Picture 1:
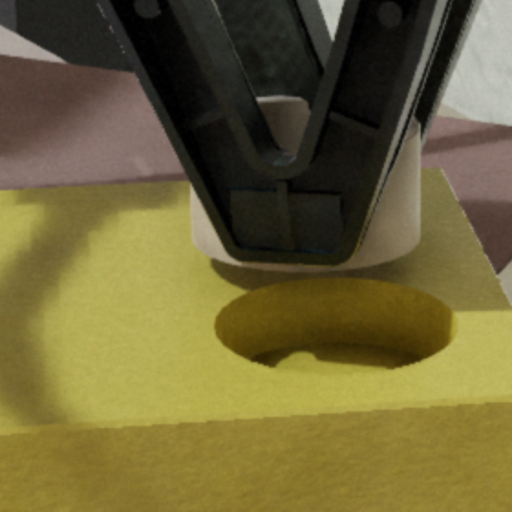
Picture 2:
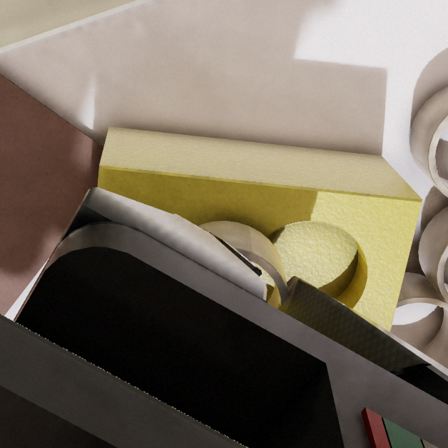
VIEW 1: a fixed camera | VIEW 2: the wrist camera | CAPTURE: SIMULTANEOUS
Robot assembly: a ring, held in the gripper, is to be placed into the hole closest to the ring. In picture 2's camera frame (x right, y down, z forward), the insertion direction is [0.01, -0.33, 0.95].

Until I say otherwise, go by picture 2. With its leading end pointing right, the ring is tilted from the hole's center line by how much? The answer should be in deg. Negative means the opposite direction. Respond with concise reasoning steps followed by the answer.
Leading end at (223, 277)
10 mm back along its center line: (223, 299)
If it were straight, that would be at (227, 300)
The difference has a component of 3.2 px left
At about 5.04 px/mm, that's 3.2 / 5.04 = 0.6 mm
Its tail end leans asin(0.6 / 10) = 3° that way, so its leading end points right
Final answer: 3
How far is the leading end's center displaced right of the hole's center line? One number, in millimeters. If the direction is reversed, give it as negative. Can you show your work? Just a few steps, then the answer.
Leading end at (223, 277), hole at (306, 276)
Gap along the axis ≈ 2.9 mm
Pushed straight in, it lands at (222, 270)
Its miss has a component of 79.2 px left
Scale that way ≈ 4.67 px/mm
Offset = 79.2 / 4.67 = 17.0 mm
Final answer: -17.0
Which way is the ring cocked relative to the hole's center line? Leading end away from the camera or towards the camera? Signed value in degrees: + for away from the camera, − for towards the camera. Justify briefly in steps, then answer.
Leading end at (223, 277)
10 mm back along its center line: (223, 299)
If it were straight, that would be at (227, 300)
The difference has a component of 1.8 px towards the camera
At about 4.5 px/mm, that's 1.8 / 4.5 = 0.4 mm
Its tail end leans asin(0.4 / 10) = 2° that way, so its leading end points away from the camera
Final answer: 2
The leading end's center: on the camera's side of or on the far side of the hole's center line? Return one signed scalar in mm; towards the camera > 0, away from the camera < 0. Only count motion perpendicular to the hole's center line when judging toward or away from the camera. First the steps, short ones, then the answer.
Picture 2: leading end at (223, 277), hole at (306, 276)
Picture 1: leading end at (306, 237), hole at (336, 324)
Let g be the gap along the axis, d the offset away from picture 2's camera, and s the offset to the right in picture 2
s ≈ -17.0 mm
In picture 2 it looks -6.0 mm out along the axis: 0.49 g + 0.87 d + 0.09 s = -6.0
In picture 1 it looks 9.8 mm out along the axis: 0.92 g - 0.21 d - 0.34 s = 9.8
Solving: g = 2.8 mm, d = -6.7 mm
Final answer: 6.7
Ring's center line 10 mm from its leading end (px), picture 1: (305, 151)
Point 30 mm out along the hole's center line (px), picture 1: (335, 57)
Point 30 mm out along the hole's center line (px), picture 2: (338, 355)
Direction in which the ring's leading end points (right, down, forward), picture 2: [0.08, -0.31, 0.95]
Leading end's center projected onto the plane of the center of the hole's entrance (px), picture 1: (306, 261)
